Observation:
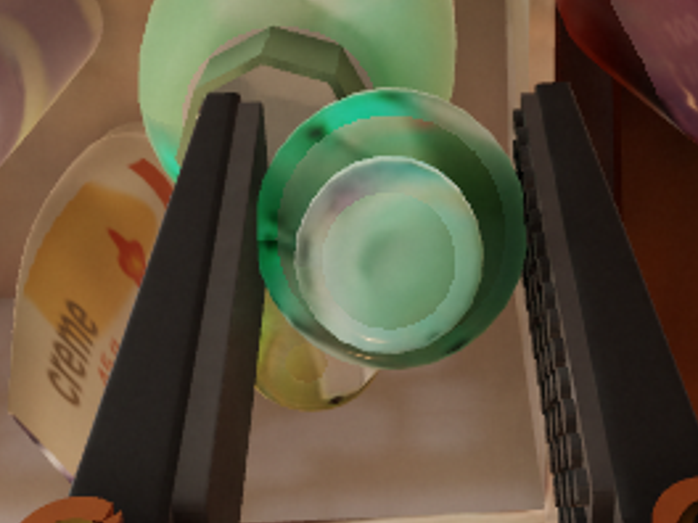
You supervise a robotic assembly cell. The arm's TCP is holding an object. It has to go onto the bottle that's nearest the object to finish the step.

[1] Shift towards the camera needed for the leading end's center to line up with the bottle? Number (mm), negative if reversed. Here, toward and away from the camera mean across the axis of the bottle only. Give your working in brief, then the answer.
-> Leading end at (391, 214), bottle at (274, 148)
Gap along the axis ≈ 11.8 mm
Pushed straight on, it lands at (393, 178)
Its miss has a component of 9.4 px away from the camera
Scale that way ≈ 6.61 px/mm
Offset = 9.4 / 6.61 = 1.4 mm
Answer: 1.4
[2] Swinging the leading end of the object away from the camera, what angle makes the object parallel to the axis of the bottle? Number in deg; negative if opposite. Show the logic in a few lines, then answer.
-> Leading end at (391, 214)
30 mm back along its center line: (389, 244)
If it were straight, that would be at (385, 328)
The difference has a component of 77.4 px towards the camera
At about 8.33 px/mm, that's 77.4 / 8.33 = 9.3 mm
Its back end leans asin(9.3 / 30) = 18° that way, so its leading end points away from the camera
Answer: -18
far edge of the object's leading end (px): (368, 341)
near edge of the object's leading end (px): (414, 89)
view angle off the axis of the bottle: 23 deg
